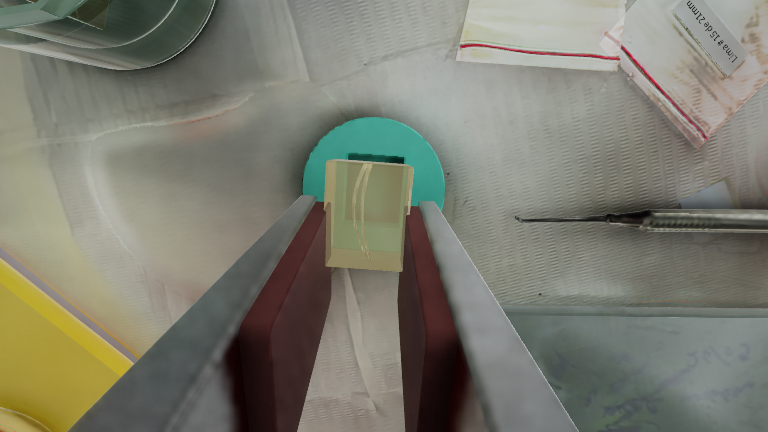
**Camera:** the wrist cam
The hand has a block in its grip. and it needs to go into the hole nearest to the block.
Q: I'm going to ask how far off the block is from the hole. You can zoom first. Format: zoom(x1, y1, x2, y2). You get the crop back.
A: zoom(280, 110, 470, 300)
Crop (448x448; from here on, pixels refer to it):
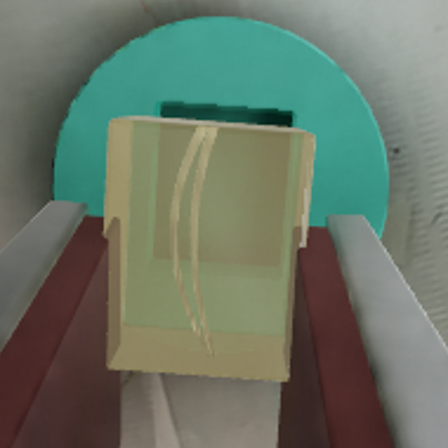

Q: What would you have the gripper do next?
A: It's lined up and straight, so push it straight in.

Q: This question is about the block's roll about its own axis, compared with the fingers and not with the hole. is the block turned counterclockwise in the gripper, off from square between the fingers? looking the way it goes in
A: no

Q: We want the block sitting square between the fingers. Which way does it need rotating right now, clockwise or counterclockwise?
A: It needs rotating counterclockwise, by 2°.

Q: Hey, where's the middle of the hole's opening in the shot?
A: (219, 192)

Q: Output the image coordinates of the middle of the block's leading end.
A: (210, 228)

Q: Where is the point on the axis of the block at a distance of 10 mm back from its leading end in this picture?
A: (206, 246)

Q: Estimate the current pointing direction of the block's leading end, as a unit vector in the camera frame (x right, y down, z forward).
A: [0.00, -0.17, 0.98]

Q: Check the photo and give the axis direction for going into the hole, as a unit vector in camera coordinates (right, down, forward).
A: [0.00, -0.19, 0.98]

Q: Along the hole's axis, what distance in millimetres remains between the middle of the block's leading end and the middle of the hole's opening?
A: Hard to tell from nearly end-on: roughly 26 to 38 mm. A side view would settle it.

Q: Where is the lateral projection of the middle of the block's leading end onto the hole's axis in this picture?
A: (209, 230)

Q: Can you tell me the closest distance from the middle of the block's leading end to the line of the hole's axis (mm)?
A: 0.2 mm

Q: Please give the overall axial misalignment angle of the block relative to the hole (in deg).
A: 1 degree
